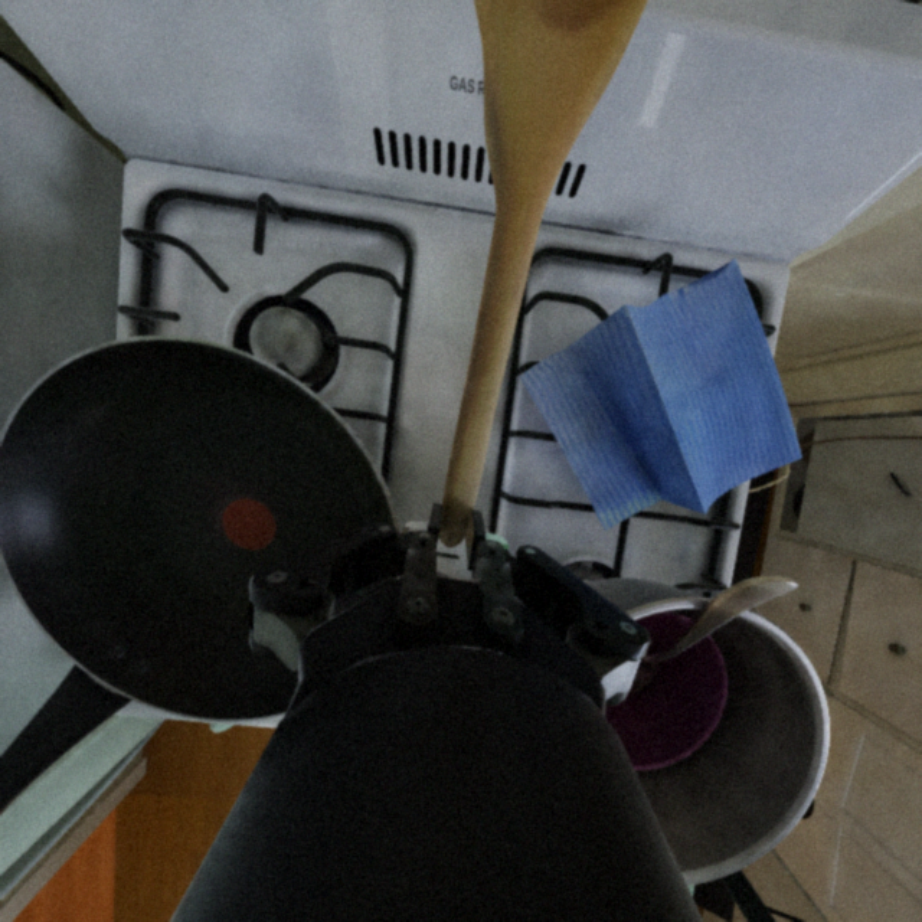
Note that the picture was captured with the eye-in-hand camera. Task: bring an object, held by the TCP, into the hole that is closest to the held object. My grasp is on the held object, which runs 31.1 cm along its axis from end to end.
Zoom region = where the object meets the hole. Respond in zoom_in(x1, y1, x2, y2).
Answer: zoom_in(380, 450, 530, 600)
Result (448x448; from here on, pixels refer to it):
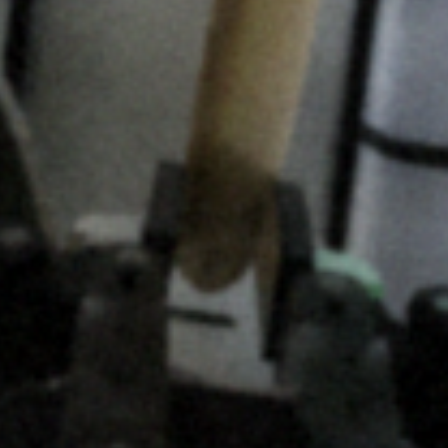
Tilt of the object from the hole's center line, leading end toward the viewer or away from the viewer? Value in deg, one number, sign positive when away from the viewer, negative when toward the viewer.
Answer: +21
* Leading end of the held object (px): [206, 284]
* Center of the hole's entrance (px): [190, 315]
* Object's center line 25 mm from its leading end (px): [224, 194]
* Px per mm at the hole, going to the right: 4.4
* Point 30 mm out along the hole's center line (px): [214, 186]
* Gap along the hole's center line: 6.9 mm
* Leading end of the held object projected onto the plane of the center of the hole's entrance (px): [201, 314]
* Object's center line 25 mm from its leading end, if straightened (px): [227, 177]
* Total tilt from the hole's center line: 21°
